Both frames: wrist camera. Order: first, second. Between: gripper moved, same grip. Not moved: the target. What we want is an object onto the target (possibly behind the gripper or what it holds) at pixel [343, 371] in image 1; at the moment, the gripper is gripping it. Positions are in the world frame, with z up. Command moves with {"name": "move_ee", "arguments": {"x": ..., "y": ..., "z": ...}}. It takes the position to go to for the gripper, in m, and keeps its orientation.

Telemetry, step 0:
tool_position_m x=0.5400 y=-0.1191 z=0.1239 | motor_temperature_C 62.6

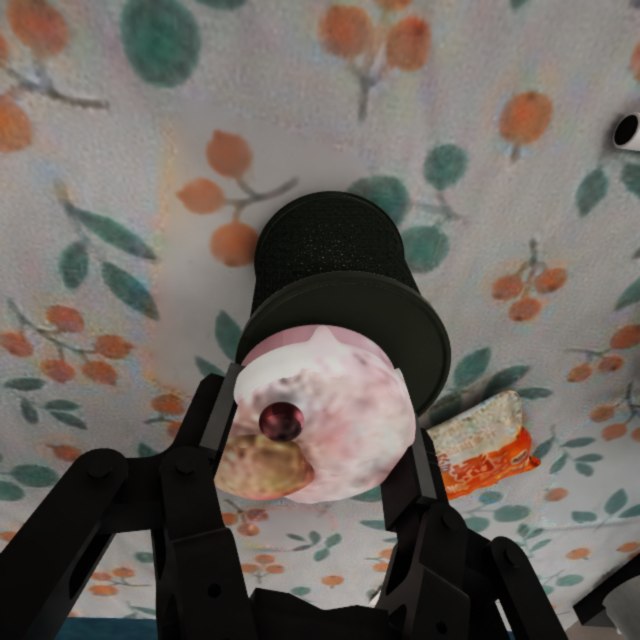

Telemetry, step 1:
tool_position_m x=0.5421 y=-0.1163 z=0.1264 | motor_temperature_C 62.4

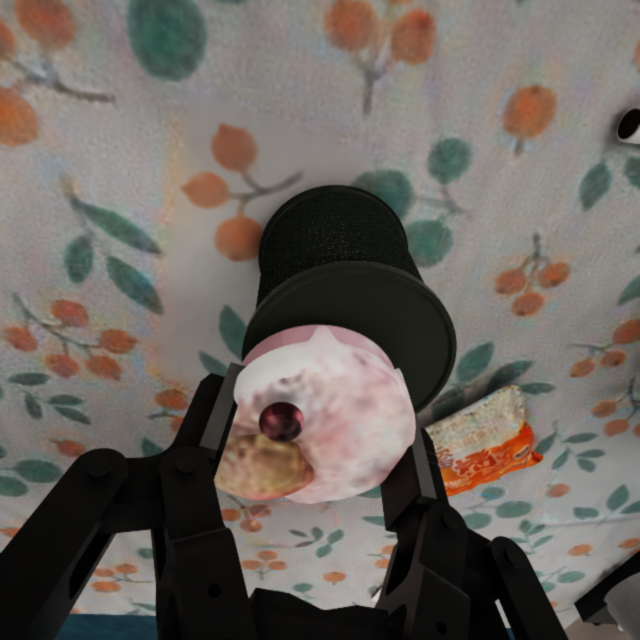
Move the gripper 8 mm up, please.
{"name": "move_ee", "arguments": {"x": 0.5421, "y": -0.1163, "z": 0.1344}}
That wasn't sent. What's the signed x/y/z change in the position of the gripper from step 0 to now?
x=0.0021 y=0.0028 z=0.0025
